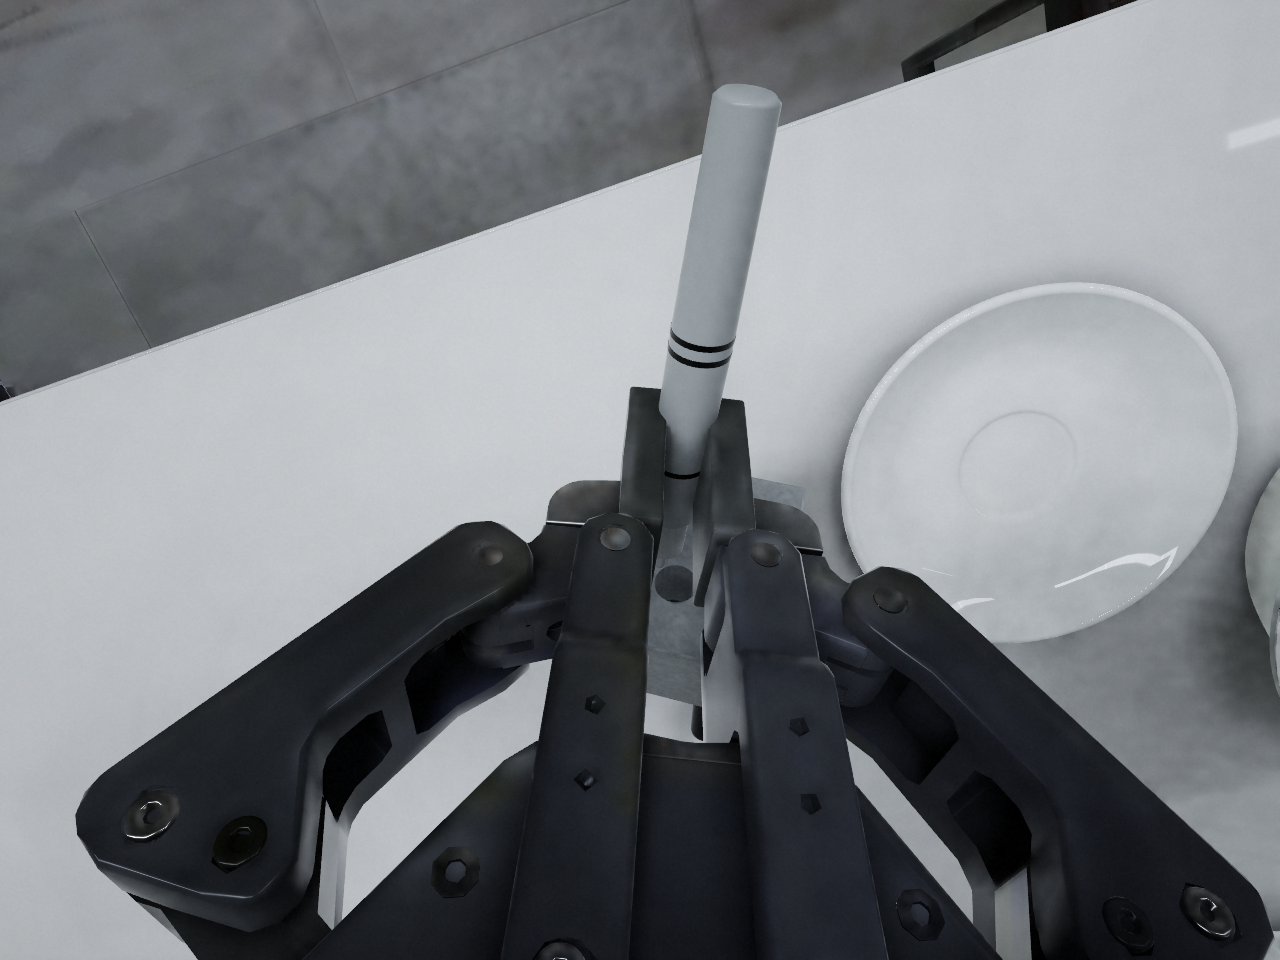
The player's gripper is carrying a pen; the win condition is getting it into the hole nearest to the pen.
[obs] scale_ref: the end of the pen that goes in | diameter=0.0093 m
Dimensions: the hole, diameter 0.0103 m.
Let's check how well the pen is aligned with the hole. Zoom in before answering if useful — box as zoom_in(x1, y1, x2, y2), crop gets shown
zoom_in(590, 470, 750, 630)
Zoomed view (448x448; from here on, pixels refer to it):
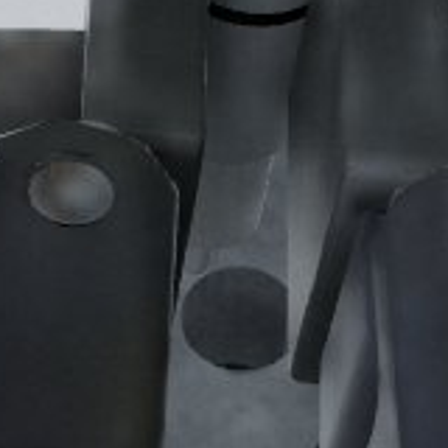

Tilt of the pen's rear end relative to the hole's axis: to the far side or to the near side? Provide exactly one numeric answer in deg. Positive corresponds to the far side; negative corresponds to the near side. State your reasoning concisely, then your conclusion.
If it were straight, the pen would be seen about 31° from end-on
It's seen about 42° from end-on
Its rear end leans 42 - 31 = 11° to the far side, so its leading end points to the near side
=> +11

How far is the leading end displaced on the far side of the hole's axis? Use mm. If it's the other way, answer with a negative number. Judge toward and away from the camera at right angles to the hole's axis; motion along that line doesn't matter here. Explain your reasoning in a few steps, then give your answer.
Leading end at [192, 269], hole at [240, 318]
Gap along the axis ≈ 6.2 mm
Pushed straight in, it lands at [189, 307]
Its miss has a component of 6.1 px to the far side
Scale that way ≈ 10.14 px/mm
Offset = 6.1 / 10.14 = 0.6 mm
=> +0.6

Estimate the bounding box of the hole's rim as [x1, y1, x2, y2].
[180, 267, 300, 370]

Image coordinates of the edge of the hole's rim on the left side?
[179, 312]

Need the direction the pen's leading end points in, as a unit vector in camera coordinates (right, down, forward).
[-0.10, 0.74, 0.66]

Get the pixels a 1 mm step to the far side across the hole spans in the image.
10.2
